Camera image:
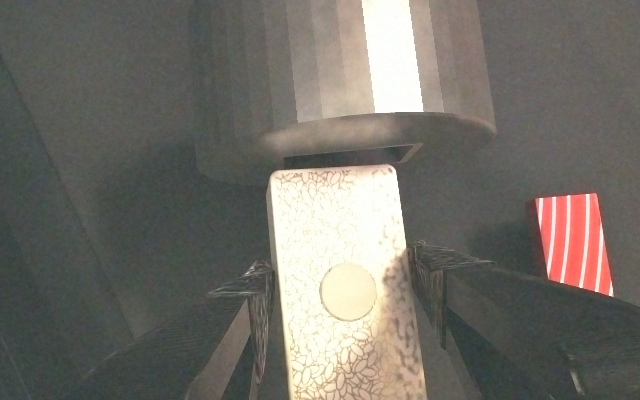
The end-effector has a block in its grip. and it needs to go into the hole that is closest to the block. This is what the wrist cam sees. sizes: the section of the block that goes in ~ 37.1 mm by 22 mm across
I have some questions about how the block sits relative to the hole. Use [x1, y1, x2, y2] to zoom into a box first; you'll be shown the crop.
[140, 10, 530, 400]
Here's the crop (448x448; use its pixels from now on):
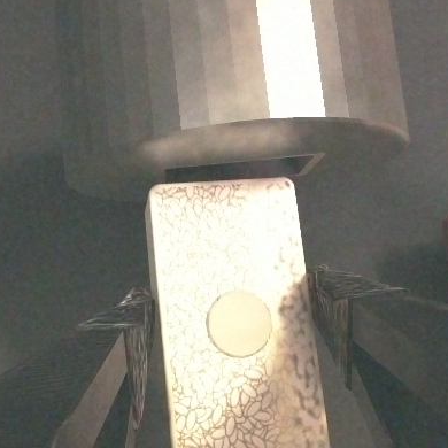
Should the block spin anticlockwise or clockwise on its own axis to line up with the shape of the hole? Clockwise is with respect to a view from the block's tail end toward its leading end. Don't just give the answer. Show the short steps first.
Across its leading end, its midline runs from (147, 195) to (280, 187)
Matched to the hole, that would run from (147, 197) to (282, 184)
So it's rolled about 7° clockwise
Final answer: Anticlockwise
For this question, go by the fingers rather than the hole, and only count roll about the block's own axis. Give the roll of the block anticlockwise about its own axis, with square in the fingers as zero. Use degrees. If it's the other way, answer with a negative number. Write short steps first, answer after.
Across its leading end, its midline runs from (147, 195) to (280, 187)
Square in the fingers, that would run from (147, 198) to (283, 184)
So it's rolled about 9° clockwise
Final answer: -9
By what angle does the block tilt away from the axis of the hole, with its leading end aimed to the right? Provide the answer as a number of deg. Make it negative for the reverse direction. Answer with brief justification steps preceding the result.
Leading end at (215, 191)
50 mm back along its center line: (236, 384)
If it were straight, that would be at (235, 383)
The difference has a component of 1.1 px to the right
At about 3.98 px/mm, that's 1.1 / 3.98 = 0.3 mm
Its tail end leans asin(0.3 / 50) = 0° that way
Final answer: 0
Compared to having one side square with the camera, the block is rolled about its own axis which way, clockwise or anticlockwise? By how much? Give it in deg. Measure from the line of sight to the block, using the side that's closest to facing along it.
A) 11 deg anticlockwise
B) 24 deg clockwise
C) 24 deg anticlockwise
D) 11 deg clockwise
D
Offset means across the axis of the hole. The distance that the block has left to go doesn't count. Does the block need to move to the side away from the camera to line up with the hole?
Yes
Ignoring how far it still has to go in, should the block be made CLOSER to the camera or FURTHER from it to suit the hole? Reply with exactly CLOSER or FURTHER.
FURTHER
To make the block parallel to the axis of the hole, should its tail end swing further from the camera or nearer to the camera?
Further
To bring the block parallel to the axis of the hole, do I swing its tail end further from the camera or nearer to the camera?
Further
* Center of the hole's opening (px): (235, 172)
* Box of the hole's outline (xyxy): [163, 154, 315, 187]
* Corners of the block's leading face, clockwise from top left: (149, 183), (292, 175), (270, 197), (145, 205)
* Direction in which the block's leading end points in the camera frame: [-0.10, -0.97, 0.22]
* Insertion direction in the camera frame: [-0.10, -0.99, 0.13]
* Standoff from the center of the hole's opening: 5.7 mm
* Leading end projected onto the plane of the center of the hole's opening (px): (213, 170)
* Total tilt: 5 deg
